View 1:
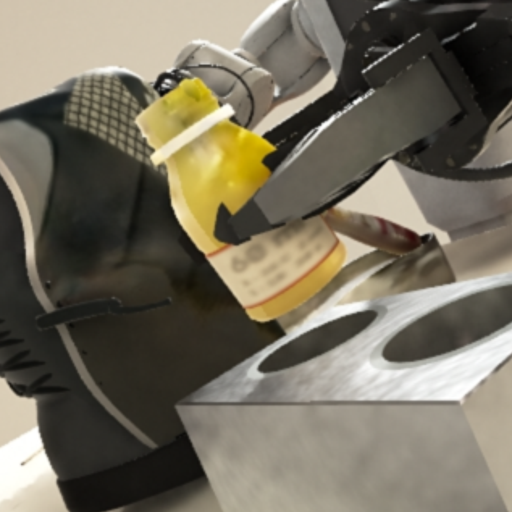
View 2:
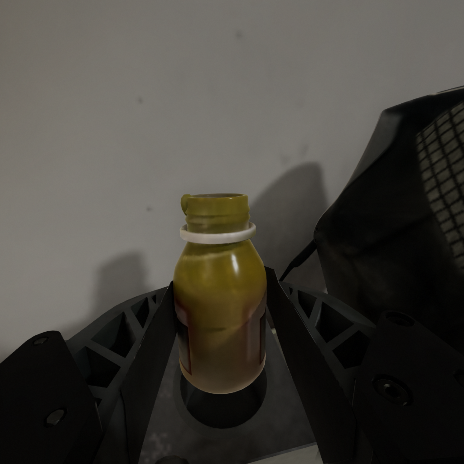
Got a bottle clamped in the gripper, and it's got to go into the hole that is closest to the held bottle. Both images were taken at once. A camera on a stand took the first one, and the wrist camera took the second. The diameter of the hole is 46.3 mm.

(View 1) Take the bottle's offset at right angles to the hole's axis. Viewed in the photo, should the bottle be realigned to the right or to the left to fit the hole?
Left
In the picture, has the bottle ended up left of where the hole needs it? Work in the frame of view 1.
No
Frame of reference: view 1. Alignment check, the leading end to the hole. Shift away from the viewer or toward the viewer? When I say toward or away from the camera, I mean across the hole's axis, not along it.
toward
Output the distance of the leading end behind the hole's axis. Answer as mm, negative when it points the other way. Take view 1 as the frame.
0.8
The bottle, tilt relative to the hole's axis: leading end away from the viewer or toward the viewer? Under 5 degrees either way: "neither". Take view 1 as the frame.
away
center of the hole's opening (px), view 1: (317, 339)
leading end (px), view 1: (303, 288)
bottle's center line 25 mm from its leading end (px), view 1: (262, 231)
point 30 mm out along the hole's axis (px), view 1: (283, 262)
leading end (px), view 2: (223, 359)
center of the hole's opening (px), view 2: (223, 376)
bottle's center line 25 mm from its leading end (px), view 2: (221, 314)
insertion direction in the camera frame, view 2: [-0.01, 0.90, 0.44]
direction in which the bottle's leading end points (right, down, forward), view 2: [0.02, 0.97, 0.23]
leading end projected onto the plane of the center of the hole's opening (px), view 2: (223, 382)
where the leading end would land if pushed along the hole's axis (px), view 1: (324, 336)
